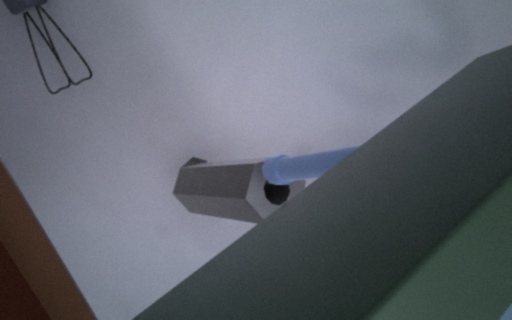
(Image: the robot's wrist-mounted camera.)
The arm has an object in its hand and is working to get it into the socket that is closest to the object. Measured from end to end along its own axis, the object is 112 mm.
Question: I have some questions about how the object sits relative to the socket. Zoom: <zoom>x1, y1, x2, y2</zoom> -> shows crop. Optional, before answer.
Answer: <zoom>210, 100, 380, 270</zoom>
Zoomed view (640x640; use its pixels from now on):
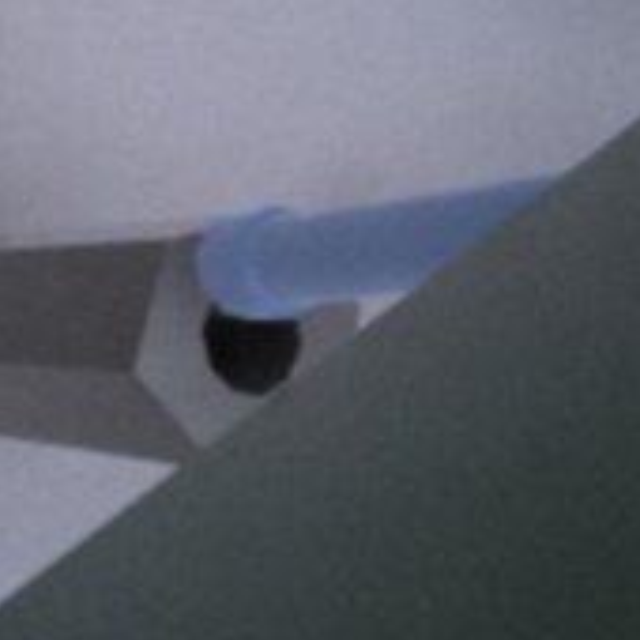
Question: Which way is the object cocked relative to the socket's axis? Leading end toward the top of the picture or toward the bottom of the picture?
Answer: down
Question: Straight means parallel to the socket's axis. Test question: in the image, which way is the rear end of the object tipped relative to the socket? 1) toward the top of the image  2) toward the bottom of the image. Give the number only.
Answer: 1
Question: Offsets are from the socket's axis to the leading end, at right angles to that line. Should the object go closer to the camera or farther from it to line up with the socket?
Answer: Farther
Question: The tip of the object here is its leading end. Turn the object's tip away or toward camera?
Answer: toward
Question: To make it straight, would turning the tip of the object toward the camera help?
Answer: Yes
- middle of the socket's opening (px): (251, 339)
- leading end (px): (238, 266)
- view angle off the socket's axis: 29°
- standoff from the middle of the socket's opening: 4 mm
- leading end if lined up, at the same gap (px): (280, 340)
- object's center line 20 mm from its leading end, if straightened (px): (398, 261)
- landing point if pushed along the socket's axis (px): (209, 267)
